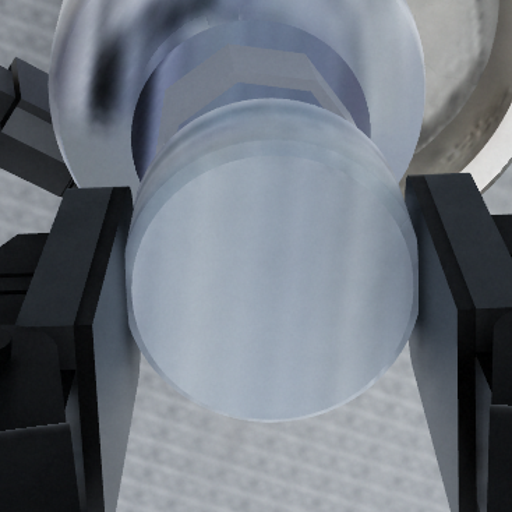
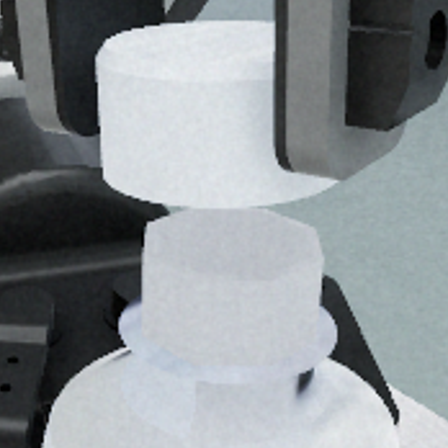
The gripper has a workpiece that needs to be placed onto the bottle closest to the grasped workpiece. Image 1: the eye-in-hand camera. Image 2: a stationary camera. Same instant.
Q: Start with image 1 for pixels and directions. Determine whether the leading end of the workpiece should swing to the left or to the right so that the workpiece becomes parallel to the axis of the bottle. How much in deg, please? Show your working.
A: Leading end at [269, 230]
10 mm back along its center line: [271, 265]
If it were straight, that would be at [277, 264]
The difference has a component of 5.7 px to the left
At about 9.35 px/mm, that's 5.7 / 9.35 = 0.6 mm
Its back end leans asin(0.6 / 10) = 3° that way, so its leading end points to the right
Answer: Left, 3°
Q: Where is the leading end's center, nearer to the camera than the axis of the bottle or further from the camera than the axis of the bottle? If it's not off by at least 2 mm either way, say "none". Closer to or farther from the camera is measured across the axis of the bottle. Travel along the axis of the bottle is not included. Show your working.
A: Image 1: leading end at [269, 230], bottle at [260, 170]
Image 2: leading end at [222, 167], bottle at [232, 239]
Let g be the gap along the axis, d the offset away from image 1's camera, and s the offset to the right in image 1
s ≈ -0.6 mm
In image 1 it looks 6.8 mm out along the axis: 0.33 g + 0.94 d = 6.8
In image 2 it looks 9.3 mm out along the axis: 0.91 g - 0.38 d - 0.14 s = 9.3
Solving: g = 11.5 mm, d = 3.2 mm
Answer: Further
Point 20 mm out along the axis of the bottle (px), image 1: [274, 231]
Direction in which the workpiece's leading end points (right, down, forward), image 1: [-0.03, -0.21, 0.98]
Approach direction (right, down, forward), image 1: [-0.09, -0.21, 0.97]
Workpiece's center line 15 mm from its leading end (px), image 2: [221, 53]
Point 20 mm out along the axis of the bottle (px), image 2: [238, 98]
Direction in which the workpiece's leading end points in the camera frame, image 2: [0.02, 0.93, 0.38]
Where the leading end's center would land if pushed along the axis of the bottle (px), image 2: [219, 247]
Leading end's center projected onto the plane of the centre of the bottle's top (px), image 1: [261, 196]
